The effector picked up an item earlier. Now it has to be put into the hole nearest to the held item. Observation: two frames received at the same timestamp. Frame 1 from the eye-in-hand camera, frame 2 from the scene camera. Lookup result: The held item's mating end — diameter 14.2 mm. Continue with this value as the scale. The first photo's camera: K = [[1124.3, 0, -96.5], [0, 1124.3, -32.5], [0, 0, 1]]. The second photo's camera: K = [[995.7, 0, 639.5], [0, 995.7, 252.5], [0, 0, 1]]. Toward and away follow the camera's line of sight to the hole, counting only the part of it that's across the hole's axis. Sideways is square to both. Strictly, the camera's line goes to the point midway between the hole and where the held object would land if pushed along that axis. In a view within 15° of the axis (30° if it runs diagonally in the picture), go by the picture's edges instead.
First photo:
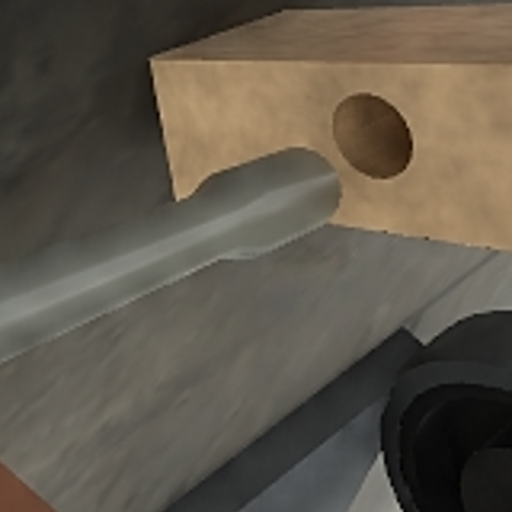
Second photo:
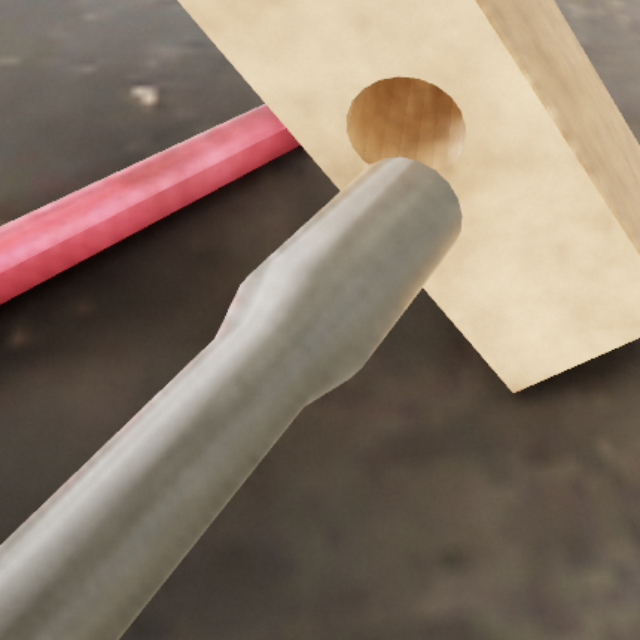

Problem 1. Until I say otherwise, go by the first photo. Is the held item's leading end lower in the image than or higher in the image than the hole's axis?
lower

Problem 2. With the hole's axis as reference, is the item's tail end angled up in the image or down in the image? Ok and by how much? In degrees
2 degrees up

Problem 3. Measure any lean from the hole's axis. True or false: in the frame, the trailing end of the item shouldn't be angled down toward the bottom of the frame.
False

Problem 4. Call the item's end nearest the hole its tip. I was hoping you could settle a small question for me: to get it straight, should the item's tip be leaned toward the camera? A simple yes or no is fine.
Yes
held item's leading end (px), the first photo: (300,187)
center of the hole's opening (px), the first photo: (371,136)
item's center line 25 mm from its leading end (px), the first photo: (241,211)
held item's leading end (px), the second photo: (407,210)
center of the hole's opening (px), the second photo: (406,129)
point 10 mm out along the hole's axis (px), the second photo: (400,166)
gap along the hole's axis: 23.2 mm
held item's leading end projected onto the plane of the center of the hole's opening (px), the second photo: (419,118)
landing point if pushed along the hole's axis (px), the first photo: (376,150)
